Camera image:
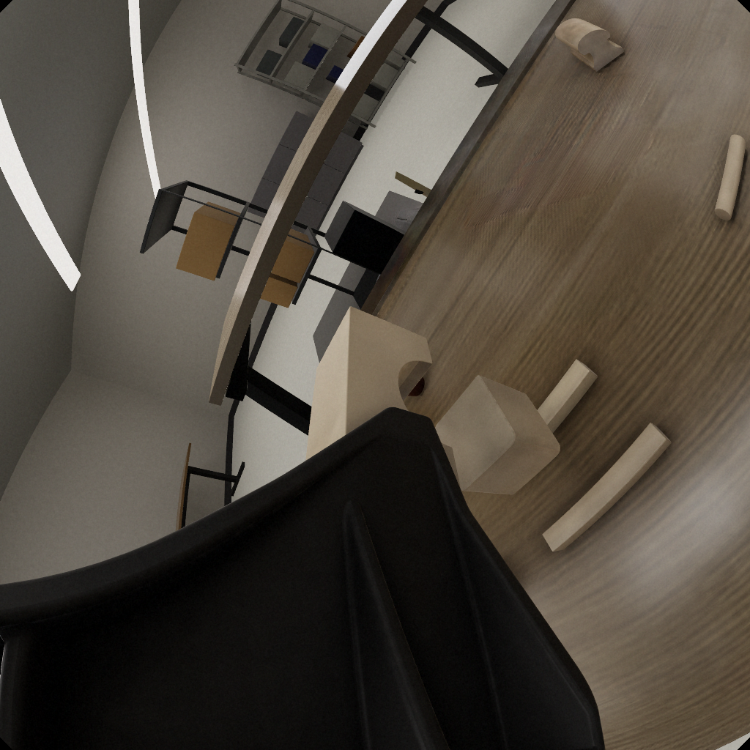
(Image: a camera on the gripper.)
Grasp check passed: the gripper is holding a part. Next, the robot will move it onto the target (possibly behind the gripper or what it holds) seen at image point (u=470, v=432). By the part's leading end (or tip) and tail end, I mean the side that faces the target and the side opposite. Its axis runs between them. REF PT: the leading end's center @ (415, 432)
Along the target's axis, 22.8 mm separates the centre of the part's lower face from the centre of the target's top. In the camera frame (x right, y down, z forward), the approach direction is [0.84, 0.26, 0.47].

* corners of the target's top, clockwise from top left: (478, 373), (518, 438), (460, 492), (432, 426)
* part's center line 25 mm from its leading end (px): (339, 408)
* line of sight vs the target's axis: 45°
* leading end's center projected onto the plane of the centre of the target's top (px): (467, 444)

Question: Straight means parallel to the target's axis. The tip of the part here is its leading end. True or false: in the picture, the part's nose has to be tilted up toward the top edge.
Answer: True

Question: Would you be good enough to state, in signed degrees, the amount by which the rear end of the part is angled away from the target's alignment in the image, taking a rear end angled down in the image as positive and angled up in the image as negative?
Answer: -4°

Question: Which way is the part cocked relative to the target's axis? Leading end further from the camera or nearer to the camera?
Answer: nearer

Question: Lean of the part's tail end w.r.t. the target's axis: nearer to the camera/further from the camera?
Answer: further

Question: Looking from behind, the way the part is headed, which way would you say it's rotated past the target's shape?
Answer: Clockwise.

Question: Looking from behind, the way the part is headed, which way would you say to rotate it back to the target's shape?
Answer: Counterclockwise.
